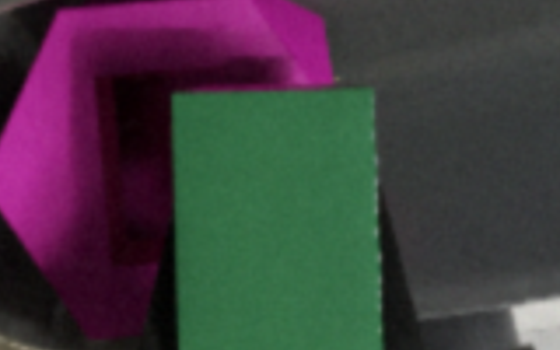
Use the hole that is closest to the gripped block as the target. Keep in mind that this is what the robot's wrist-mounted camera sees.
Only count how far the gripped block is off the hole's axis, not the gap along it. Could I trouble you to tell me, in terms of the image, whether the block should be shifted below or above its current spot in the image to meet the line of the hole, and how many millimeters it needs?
Above, 1.5 mm

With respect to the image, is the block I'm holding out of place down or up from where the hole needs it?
down

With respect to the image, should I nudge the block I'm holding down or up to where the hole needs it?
up

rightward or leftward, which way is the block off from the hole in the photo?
rightward

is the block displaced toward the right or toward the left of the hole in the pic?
toward the right

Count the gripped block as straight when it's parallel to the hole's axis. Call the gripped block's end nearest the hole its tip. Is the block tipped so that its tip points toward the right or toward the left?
Its tip points toward the right.

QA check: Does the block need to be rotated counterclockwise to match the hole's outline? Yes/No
Yes
